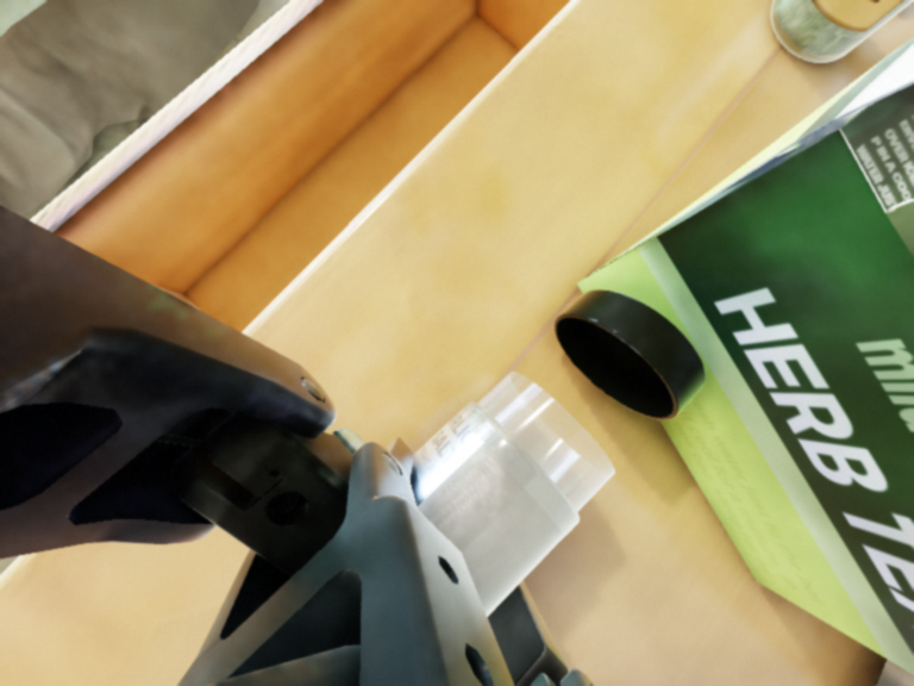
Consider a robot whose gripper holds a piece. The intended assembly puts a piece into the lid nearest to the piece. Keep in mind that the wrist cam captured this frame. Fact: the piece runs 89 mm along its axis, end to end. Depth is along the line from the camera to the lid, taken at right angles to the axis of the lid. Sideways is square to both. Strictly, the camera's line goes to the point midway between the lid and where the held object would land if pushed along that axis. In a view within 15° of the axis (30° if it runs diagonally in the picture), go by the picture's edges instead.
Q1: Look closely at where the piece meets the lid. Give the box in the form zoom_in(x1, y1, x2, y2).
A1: zoom_in(330, 210, 790, 670)
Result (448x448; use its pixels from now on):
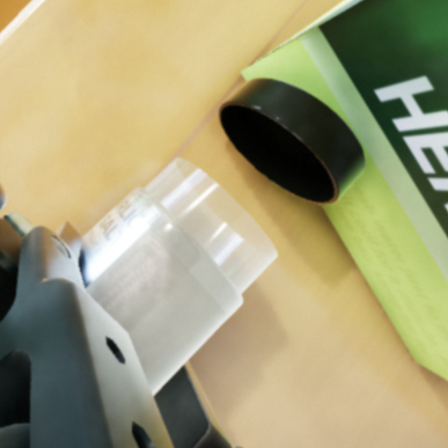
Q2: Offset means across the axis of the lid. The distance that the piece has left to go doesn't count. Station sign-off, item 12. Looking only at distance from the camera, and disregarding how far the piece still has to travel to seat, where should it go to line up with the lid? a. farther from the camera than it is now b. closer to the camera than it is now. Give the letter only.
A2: a
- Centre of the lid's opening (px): (270, 153)
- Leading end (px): (221, 205)
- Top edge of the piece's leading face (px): (175, 160)
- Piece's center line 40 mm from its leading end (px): (124, 300)
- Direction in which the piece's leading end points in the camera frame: [0.74, -0.66, 0.12]
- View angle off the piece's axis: 80°
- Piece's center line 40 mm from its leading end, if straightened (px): (124, 301)
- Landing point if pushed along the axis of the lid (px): (276, 150)
